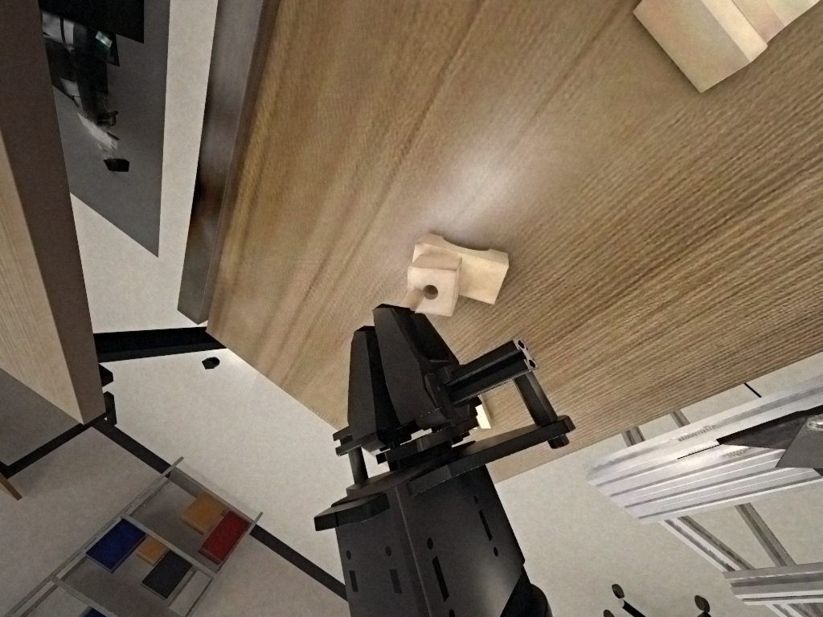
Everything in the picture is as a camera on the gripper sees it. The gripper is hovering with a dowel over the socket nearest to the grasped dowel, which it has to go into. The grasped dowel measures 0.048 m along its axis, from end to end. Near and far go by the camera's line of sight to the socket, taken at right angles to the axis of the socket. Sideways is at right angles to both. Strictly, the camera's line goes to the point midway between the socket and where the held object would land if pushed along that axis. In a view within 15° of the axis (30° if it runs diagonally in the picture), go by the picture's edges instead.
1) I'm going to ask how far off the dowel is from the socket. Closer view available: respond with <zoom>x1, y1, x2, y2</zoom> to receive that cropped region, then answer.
<zoom>370, 250, 470, 350</zoom>
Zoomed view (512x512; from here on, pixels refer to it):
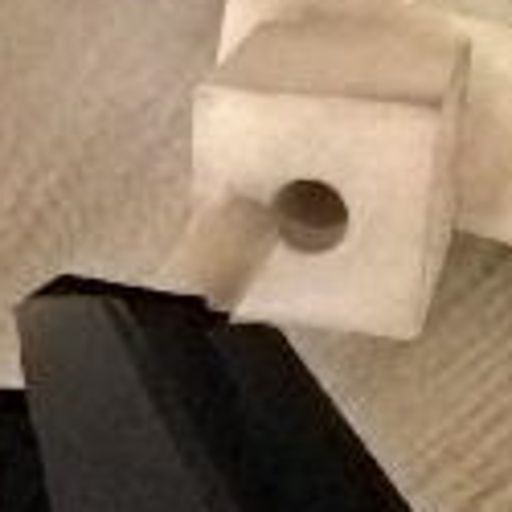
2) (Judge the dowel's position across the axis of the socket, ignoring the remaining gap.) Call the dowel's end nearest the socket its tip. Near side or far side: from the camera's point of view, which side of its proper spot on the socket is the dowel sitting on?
Far side
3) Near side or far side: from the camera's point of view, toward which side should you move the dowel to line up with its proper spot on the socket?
Near side
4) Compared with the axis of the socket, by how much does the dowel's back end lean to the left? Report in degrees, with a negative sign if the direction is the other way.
1
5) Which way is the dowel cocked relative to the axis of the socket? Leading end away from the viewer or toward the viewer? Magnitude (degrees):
away, 1°
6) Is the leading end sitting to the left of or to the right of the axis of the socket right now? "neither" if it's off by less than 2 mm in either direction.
left
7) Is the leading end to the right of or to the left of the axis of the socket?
left
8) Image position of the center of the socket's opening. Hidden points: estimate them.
[308, 217]
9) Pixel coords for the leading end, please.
[241, 229]
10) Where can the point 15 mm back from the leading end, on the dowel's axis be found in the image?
[204, 282]
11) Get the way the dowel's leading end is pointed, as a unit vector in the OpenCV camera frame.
[0.29, -0.43, 0.85]
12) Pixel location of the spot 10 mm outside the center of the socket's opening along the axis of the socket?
[288, 253]
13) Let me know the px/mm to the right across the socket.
8.4
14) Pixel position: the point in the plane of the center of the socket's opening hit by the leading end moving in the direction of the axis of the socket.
[246, 222]
